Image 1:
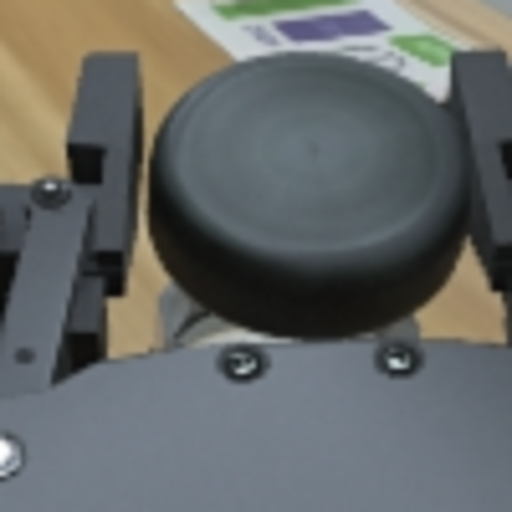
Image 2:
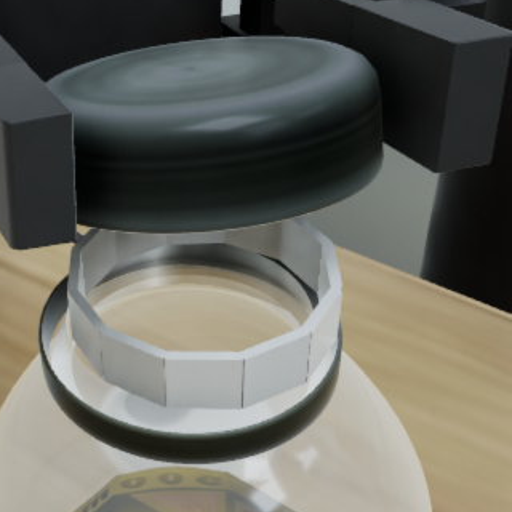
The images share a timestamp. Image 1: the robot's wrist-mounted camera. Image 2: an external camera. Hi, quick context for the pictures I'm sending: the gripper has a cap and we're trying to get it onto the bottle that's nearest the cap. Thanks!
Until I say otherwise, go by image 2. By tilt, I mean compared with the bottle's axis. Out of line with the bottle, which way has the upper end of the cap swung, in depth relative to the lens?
Away from the lens
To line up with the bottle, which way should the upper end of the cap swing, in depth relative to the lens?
Toward the lens
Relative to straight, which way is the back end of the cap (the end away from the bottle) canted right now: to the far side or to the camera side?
Far side
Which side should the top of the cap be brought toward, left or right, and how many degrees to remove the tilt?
Right, 3.5°
